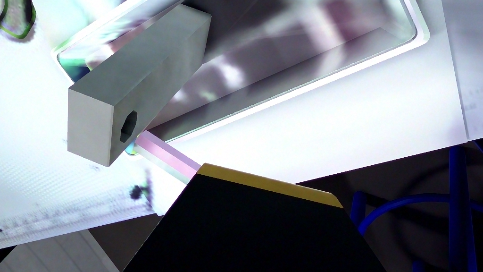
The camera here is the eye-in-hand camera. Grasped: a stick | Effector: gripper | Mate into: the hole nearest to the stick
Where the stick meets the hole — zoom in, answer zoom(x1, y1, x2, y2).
zoom(70, 80, 200, 210)
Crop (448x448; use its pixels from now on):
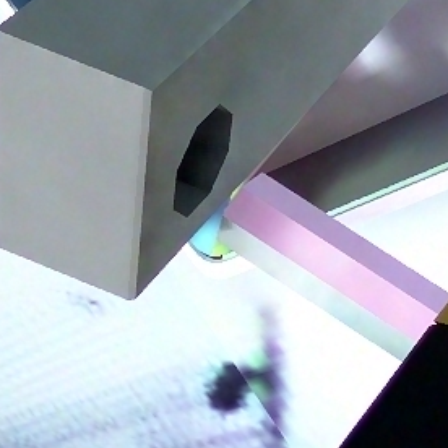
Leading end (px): (244, 209)
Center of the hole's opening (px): (203, 161)
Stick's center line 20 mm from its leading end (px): (422, 325)
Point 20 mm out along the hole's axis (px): (406, 241)
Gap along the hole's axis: 4.0 mm
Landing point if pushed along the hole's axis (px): (205, 193)

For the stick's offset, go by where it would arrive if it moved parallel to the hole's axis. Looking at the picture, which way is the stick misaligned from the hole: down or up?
Down

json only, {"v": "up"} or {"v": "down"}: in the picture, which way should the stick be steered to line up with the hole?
{"v": "up"}

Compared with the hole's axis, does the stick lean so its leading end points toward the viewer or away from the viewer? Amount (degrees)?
Away, 3°

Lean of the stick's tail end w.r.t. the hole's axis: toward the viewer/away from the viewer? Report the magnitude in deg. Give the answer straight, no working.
Toward, 3°

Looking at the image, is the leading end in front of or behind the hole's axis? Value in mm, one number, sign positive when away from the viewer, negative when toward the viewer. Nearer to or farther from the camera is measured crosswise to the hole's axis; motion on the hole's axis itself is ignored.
+3.8

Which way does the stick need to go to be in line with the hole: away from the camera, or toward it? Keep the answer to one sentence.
It needs to go toward the camera.

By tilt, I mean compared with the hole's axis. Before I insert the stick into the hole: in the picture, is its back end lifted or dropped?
Dropped
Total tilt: 11°
